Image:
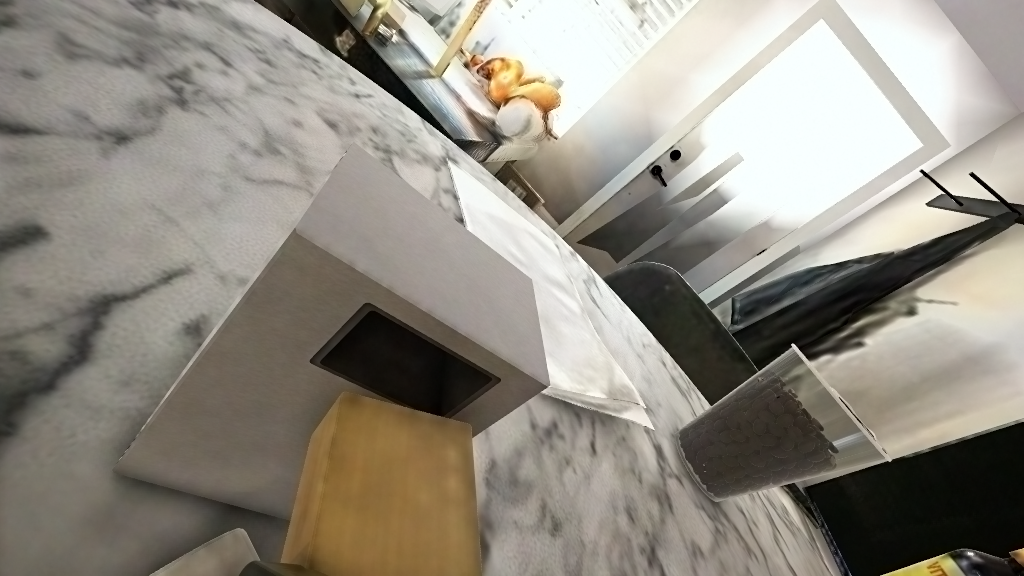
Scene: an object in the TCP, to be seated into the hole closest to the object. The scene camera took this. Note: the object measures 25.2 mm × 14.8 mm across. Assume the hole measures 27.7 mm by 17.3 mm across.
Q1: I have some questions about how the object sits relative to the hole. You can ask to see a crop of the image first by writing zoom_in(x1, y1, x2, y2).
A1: zoom_in(220, 186, 610, 576)
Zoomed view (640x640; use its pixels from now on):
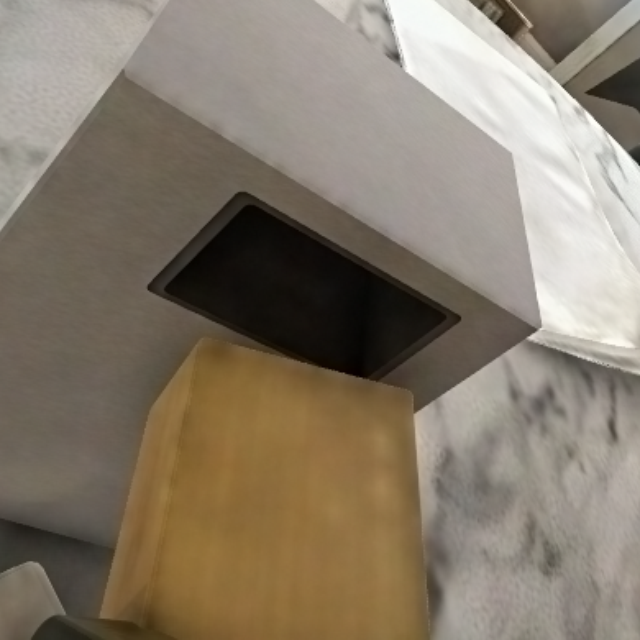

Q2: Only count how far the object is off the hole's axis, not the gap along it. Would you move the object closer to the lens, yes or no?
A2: Yes

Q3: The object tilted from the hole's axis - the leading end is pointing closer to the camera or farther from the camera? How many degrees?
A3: closer, 1°

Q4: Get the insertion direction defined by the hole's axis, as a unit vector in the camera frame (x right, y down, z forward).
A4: [-0.07, -0.61, 0.79]

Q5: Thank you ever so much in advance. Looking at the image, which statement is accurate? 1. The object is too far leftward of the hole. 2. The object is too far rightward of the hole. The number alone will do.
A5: 1

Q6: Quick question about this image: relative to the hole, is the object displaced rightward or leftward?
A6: It's displaced leftward.

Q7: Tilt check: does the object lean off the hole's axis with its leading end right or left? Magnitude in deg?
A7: left, 5°

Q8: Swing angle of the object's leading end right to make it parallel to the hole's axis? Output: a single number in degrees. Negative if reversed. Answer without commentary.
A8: 5

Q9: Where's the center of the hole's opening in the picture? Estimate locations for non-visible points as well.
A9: (310, 304)

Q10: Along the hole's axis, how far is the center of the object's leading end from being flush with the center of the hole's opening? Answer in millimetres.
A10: 7 mm

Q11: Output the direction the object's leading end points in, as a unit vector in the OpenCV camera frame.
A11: [-0.14, -0.64, 0.75]

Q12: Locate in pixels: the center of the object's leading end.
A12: (286, 398)

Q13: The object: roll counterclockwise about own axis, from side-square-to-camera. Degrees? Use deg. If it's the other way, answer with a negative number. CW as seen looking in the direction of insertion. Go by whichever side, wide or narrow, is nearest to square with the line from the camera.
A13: -23

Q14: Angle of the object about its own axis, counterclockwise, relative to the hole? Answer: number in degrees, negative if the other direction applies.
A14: 9

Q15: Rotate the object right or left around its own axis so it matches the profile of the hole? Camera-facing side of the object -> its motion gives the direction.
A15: right

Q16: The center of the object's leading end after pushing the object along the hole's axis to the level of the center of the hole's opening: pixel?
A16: (295, 345)
